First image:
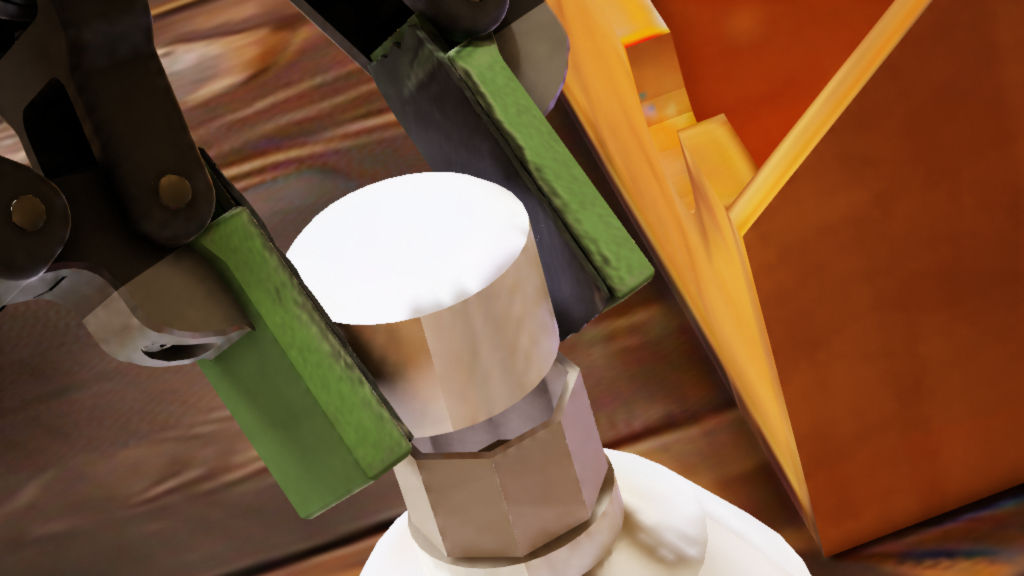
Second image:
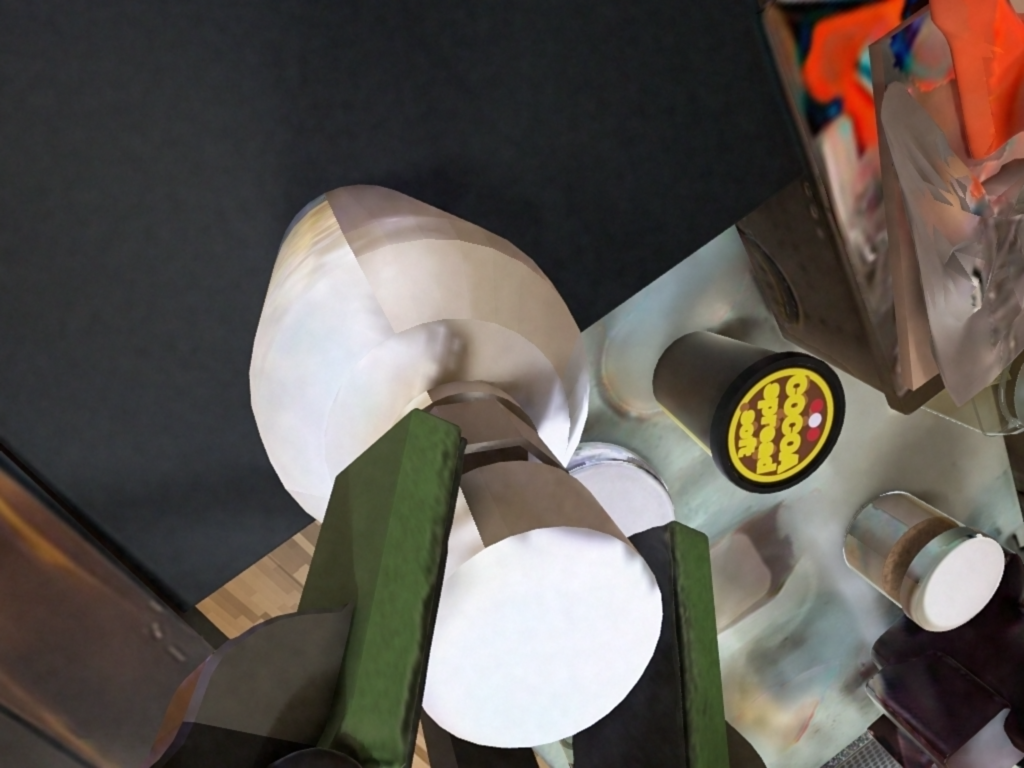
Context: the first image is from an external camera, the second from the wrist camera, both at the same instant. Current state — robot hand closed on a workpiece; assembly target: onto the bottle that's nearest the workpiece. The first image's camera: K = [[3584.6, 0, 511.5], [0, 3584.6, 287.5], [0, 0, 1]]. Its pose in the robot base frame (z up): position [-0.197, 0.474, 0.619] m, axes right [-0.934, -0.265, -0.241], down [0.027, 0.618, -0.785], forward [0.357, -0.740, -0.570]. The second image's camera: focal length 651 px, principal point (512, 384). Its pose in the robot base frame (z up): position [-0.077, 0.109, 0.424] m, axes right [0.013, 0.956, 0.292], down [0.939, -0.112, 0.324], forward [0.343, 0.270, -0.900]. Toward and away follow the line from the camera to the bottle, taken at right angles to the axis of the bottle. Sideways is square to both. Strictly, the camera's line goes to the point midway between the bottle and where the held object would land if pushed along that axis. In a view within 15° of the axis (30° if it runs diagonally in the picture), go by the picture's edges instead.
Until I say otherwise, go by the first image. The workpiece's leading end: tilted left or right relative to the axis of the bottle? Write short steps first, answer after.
Leading end at (437, 361)
20 mm back along its center line: (401, 238)
If it were straight, that would be at (398, 241)
The difference has a component of 4.1 px right
At about 7.76 px/mm, that's 4.1 / 7.76 = 0.5 mm
Its back end leans asin(0.5 / 20) = 1° that way, so its leading end points left
Final answer: left

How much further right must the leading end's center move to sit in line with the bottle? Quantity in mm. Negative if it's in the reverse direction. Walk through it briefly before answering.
Leading end at (437, 361), bottle at (479, 395)
Gap along the axis ≈ 6.2 mm
Pushed straight on, it lands at (449, 397)
Its miss has a component of 29.1 px left
Scale that way ≈ 7.53 px/mm
Offset = 29.1 / 7.53 = 3.9 mm
Final answer: +3.9

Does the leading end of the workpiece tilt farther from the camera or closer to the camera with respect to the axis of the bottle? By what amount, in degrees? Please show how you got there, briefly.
If it were straight, the workpiece would be seen about 54° from end-on
It's seen about 56° from end-on
Its back end leans 56 - 54 = 2° farther from the camera, so its leading end points closer to the camera
Final answer: 2° closer

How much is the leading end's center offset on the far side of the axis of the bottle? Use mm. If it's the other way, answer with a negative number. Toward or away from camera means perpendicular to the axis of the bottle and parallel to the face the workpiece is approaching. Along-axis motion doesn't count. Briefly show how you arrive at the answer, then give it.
The first image: leading end at (437, 361), bottle at (479, 395)
The second image: leading end at (505, 560), bottle at (492, 515)
Let g be the gap along the axis, d the offset away from the first image's camera, and s the offset to the right in the first image
s ≈ -3.9 mm
In the first image it looks 5.9 mm out along the axis: 0.81 g + 0.59 d = 5.9
In the second image it looks -1.3 mm across the axis (right is positive): -1.0 d - 0.09 s = -1.3
Solving: g = 6.1 mm, d = 1.7 mm
Final answer: +1.7
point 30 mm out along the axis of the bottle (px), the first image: (421, 215)
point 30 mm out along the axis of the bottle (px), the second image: (560, 646)
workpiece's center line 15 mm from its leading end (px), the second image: (534, 625)
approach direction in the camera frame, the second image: [-0.29, -0.32, 0.90]
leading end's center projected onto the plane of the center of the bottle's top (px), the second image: (494, 538)

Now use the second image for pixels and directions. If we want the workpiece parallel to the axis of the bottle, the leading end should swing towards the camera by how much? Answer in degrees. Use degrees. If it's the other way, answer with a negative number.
+1
